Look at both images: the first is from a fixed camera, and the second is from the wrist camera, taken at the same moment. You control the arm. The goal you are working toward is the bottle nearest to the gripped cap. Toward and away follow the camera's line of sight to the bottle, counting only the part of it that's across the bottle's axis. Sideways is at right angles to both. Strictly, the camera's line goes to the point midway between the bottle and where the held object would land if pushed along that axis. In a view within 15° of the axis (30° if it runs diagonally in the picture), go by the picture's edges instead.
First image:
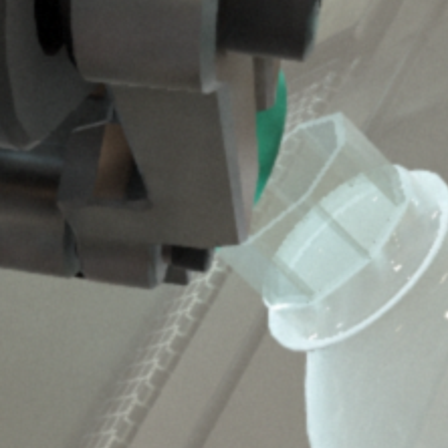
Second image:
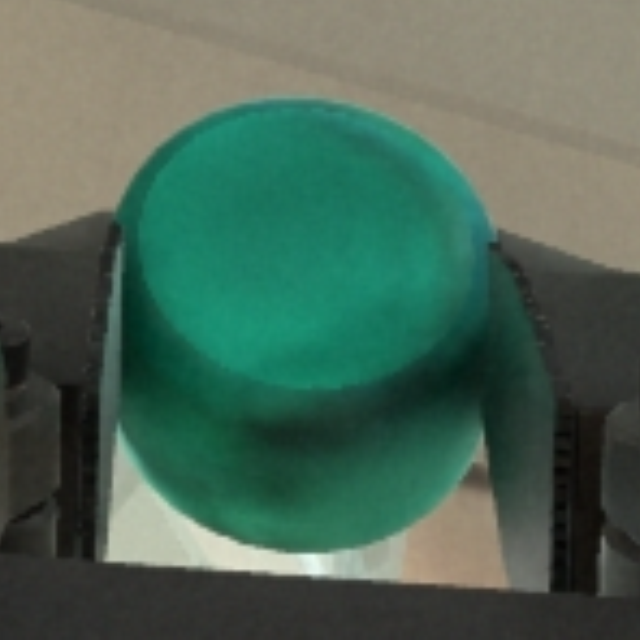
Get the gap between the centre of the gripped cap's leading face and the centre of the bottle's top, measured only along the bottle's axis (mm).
7.8 mm
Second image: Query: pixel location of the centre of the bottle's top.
(277, 467)
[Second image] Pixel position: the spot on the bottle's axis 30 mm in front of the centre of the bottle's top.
(443, 269)
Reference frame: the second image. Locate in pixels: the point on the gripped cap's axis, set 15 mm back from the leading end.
(304, 263)
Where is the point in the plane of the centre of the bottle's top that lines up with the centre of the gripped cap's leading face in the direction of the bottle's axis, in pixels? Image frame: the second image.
(255, 427)
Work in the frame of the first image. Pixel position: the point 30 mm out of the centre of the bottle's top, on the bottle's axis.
(120, 25)
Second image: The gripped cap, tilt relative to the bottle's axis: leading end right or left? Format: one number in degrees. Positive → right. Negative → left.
19
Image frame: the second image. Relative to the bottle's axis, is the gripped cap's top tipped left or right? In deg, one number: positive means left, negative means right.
19
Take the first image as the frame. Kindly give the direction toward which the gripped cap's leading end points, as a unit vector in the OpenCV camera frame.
[0.84, 0.32, 0.43]
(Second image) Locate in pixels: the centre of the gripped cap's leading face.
(295, 379)
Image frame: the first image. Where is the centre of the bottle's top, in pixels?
(276, 180)
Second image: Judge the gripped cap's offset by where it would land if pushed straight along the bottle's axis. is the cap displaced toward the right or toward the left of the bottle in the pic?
toward the left
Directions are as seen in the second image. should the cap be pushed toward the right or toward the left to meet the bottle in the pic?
toward the right
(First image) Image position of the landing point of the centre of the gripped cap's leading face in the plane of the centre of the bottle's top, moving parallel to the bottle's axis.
(257, 195)
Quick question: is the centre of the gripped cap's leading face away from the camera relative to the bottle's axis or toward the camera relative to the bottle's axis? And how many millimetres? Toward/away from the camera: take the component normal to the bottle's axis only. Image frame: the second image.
away, 1.4 mm
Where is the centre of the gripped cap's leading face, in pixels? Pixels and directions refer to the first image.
(218, 157)
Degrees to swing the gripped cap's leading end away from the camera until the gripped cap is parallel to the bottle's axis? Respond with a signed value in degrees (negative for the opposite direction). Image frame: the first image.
-12
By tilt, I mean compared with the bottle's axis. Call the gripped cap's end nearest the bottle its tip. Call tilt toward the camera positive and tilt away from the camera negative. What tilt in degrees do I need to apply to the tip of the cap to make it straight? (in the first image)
+12°
